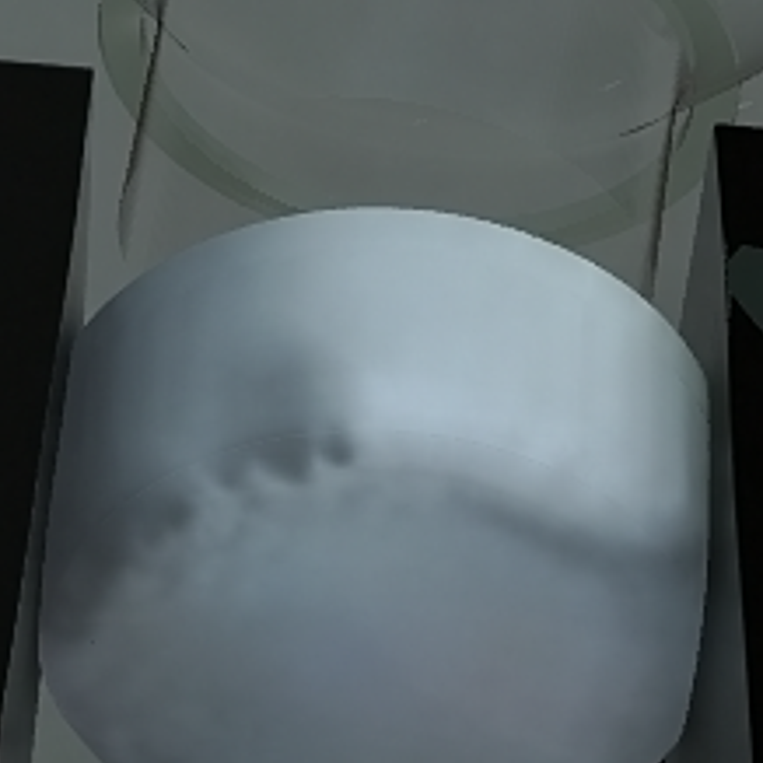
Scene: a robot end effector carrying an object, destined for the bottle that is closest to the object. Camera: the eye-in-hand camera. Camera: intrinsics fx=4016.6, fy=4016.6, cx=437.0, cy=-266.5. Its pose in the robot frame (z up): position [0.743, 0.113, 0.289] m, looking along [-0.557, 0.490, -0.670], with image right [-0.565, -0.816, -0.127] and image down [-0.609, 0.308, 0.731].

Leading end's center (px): [382, 447]
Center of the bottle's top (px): [384, 263]
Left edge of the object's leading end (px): [43, 414]
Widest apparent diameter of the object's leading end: 676 px
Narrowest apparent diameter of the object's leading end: 470 px
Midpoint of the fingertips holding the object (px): [394, 291]
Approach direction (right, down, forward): [0.13, -0.73, 0.67]
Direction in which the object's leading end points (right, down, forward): [0.01, -0.60, 0.80]
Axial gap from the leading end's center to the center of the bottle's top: 4 mm
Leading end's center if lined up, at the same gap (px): [369, 349]
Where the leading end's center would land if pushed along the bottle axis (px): [395, 362]
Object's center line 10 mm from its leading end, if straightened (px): [348, 659]
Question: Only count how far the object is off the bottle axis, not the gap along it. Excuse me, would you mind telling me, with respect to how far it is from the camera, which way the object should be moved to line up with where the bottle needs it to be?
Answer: Nearer the camera
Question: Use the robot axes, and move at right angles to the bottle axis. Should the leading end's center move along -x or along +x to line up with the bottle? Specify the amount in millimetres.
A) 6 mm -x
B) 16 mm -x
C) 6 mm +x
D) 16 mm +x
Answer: C
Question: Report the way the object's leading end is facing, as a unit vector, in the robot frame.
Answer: [-0.09, 0.20, -0.98]
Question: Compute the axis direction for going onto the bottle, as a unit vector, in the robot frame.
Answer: [0.00, 0.00, -1.00]
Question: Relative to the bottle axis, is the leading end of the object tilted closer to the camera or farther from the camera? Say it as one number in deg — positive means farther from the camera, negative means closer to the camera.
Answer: 12
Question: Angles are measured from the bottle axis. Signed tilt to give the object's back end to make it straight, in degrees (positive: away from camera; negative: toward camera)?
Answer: +12°
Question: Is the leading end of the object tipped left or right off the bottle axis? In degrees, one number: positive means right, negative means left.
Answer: -5
